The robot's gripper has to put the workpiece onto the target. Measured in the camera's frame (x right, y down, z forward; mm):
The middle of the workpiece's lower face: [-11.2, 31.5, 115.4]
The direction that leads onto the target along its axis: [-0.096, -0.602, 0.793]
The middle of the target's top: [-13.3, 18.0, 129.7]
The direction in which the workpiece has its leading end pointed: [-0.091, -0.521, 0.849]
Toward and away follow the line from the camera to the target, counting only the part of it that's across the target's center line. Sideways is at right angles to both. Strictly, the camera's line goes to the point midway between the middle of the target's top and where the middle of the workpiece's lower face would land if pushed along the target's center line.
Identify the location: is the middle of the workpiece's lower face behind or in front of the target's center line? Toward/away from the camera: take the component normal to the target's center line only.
Behind
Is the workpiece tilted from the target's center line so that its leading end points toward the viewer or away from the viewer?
Away
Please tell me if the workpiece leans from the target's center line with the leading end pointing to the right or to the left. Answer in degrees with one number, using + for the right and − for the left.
1
